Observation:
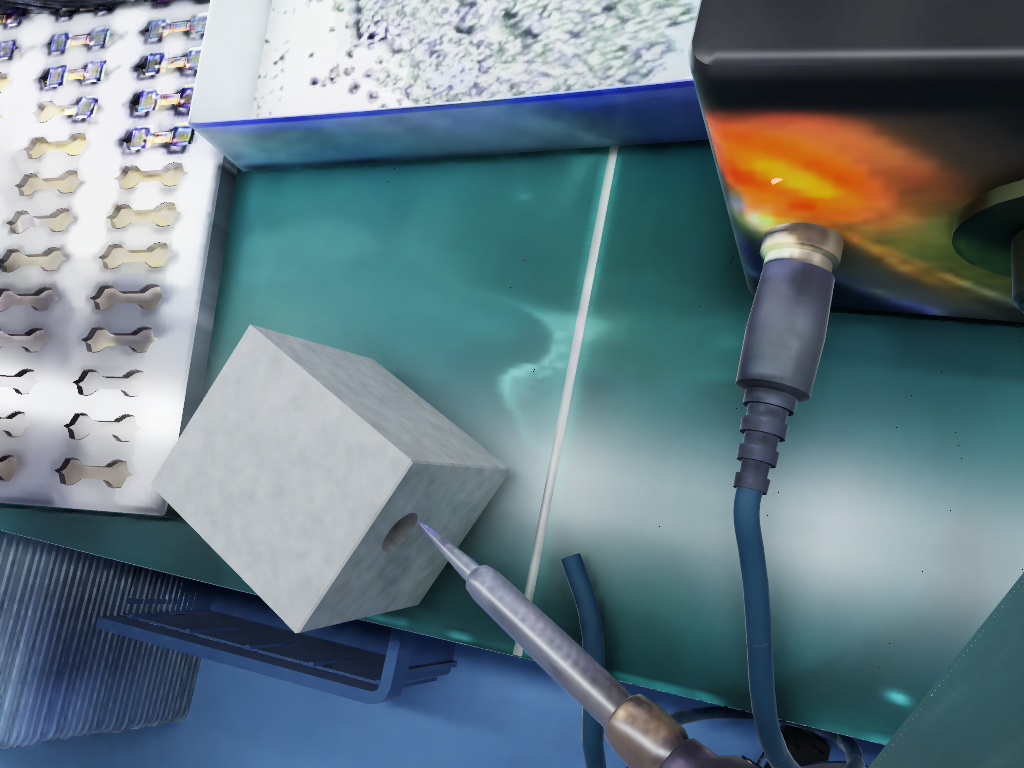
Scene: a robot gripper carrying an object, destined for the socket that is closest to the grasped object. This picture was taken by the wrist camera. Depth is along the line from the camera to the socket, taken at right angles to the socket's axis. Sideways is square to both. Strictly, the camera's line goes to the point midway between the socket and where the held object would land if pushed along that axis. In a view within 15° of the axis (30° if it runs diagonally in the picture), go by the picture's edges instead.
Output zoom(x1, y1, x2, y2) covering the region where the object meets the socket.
zoom(350, 430, 490, 570)
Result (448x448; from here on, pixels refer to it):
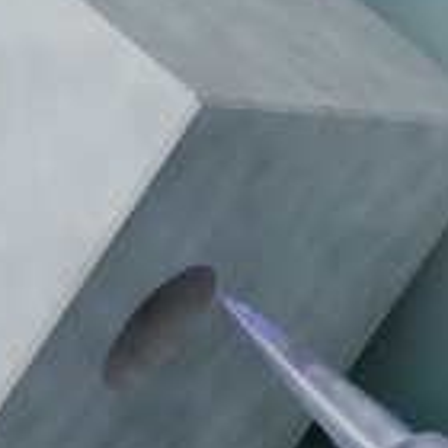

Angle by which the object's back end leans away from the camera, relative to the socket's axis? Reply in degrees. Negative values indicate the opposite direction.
-12

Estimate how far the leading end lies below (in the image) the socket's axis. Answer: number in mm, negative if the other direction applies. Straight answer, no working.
-4.7
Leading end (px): x=220, y=293
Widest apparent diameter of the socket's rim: 159 px
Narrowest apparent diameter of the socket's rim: 57 px
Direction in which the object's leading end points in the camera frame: [-0.67, -0.48, 0.57]
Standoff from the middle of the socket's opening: 1.9 mm
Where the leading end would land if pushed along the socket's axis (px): x=202, y=277
